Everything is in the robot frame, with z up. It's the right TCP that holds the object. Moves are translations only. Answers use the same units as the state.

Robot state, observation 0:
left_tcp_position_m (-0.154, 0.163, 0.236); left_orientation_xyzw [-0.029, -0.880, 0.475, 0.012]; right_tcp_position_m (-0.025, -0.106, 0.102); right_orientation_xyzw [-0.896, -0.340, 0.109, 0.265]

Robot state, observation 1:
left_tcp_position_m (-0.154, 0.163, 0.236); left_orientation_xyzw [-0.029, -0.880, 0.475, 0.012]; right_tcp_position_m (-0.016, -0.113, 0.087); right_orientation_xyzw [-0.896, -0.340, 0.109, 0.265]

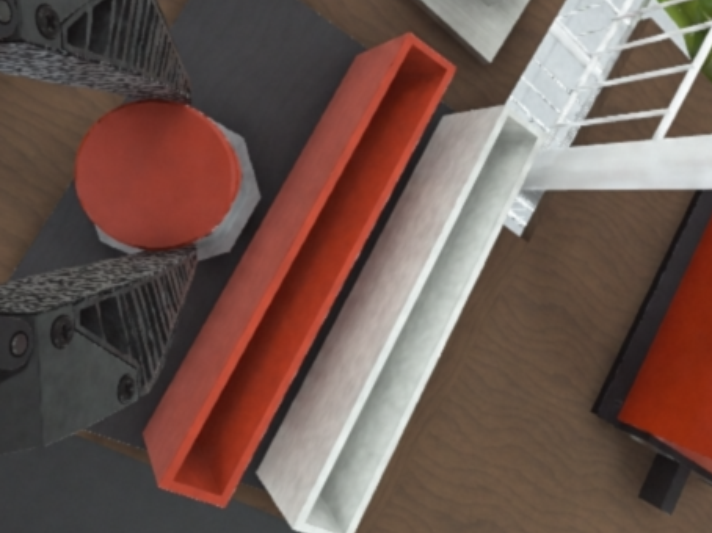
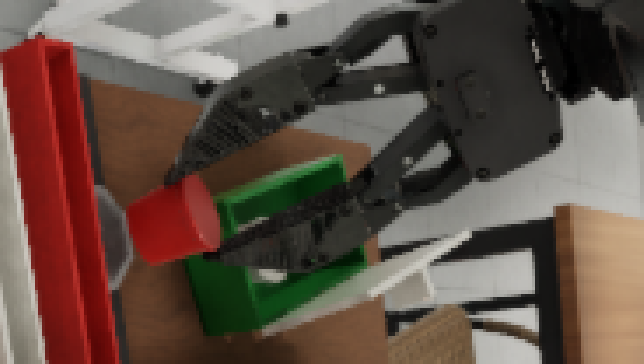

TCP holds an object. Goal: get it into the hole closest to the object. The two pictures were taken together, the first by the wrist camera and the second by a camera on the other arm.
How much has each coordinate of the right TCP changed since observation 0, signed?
(0.009, -0.007, -0.015)
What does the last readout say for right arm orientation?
[-0.896, -0.340, 0.109, 0.265]
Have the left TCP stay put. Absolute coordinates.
(-0.154, 0.163, 0.236)
